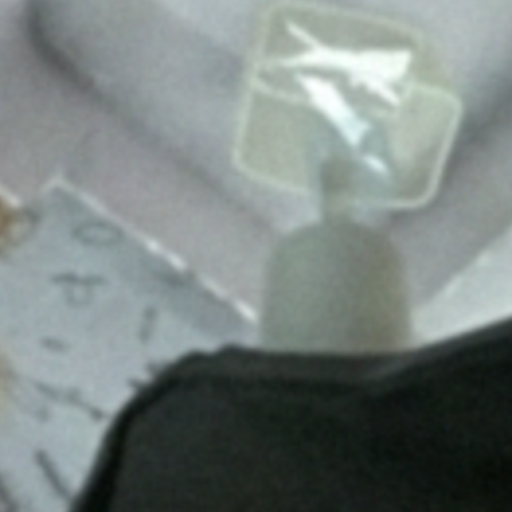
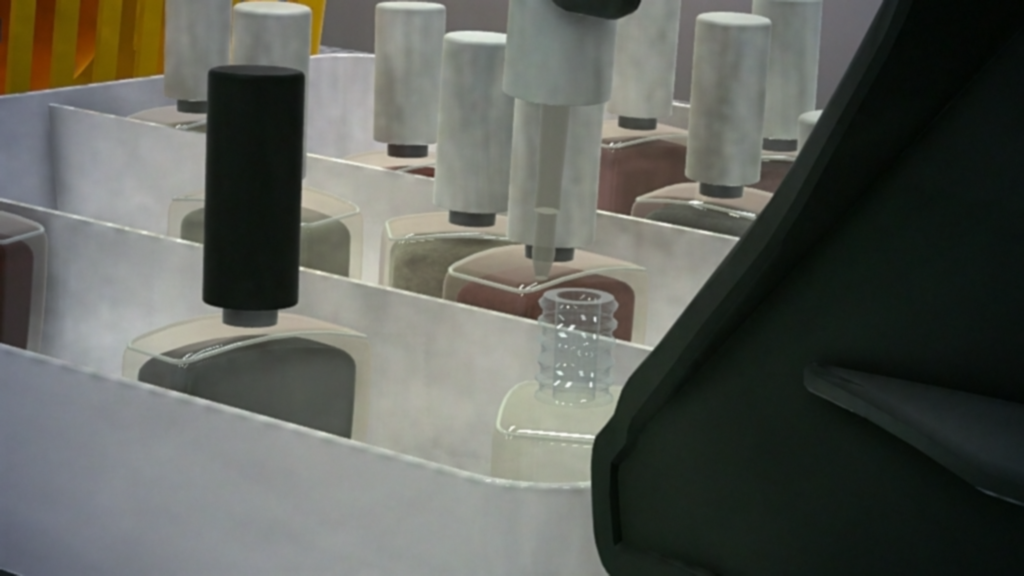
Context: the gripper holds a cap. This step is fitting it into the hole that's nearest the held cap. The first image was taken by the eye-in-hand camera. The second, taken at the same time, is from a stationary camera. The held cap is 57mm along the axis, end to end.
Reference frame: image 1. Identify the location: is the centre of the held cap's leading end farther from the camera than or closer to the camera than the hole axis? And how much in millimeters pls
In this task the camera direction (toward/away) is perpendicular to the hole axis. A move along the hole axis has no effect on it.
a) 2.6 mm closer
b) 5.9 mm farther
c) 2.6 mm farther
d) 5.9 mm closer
d

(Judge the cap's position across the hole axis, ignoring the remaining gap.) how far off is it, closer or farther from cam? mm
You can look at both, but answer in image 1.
closer, 5.9 mm

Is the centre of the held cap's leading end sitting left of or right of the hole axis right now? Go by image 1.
left

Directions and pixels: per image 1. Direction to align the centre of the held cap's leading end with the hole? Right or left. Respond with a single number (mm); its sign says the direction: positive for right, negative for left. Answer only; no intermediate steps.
1.5

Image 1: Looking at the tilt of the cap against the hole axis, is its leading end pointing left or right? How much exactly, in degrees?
right, 3°

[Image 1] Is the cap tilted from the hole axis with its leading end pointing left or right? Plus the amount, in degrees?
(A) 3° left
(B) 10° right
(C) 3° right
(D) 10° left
C

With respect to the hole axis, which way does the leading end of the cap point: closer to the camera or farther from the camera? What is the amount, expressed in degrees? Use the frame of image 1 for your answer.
closer, 1°

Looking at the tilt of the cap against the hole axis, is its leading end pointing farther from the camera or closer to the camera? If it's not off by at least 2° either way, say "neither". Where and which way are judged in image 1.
neither
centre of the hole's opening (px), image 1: x=353, y=189
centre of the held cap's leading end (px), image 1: x=338, y=160
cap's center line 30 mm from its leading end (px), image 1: x=335, y=298
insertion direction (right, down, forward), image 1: [0.00, -0.53, 0.85]
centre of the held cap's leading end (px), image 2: x=541, y=278
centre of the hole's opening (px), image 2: x=578, y=296
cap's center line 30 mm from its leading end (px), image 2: x=558, y=73
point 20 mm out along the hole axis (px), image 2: x=585, y=160
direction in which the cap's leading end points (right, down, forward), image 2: [-0.08, 0.96, 0.28]
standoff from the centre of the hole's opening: 3.0 mm
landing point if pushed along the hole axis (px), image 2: x=540, y=298
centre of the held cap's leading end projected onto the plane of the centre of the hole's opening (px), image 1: x=337, y=149

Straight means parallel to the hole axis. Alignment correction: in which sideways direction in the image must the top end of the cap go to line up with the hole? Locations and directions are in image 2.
Left

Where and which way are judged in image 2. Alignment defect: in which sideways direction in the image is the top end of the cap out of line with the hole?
Right
